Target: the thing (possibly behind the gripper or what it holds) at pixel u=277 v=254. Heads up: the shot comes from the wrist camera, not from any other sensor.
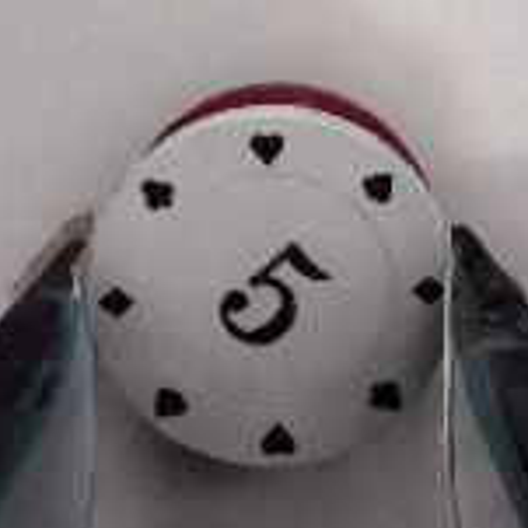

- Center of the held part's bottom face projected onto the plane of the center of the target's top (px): (275, 251)
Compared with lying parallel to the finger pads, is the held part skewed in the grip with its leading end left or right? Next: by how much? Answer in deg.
Hard to tell from this view: somewhere between 27.0 deg left and 3.0 deg right. A closer look or another angle would help.
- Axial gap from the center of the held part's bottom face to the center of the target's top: 8.9 mm
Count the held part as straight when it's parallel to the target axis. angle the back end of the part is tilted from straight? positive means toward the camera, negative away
-9.0°
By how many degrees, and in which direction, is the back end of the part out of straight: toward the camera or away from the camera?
9.0°, away from the camera
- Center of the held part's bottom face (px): (272, 279)
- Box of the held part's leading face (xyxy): [92, 103, 453, 449]
